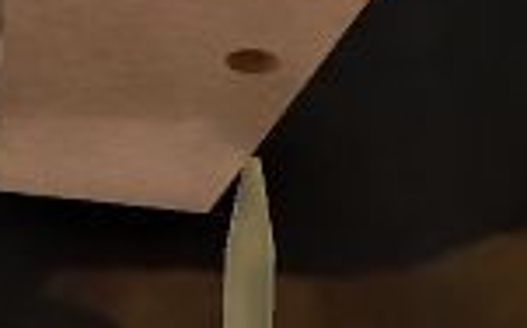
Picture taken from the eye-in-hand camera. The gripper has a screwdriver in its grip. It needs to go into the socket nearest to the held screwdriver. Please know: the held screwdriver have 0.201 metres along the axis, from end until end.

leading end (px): (252, 159)
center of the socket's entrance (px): (253, 62)
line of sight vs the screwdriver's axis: 71 degrees
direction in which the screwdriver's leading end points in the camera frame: [-0.02, -0.96, 0.28]
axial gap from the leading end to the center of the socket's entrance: 11.8 mm
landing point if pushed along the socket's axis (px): (255, 77)
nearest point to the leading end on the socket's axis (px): (250, 146)
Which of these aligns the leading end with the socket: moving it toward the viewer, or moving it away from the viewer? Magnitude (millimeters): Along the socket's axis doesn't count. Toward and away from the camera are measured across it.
toward, 4.6 mm
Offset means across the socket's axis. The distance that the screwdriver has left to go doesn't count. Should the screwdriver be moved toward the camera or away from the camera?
toward the camera
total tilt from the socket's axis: 2 degrees
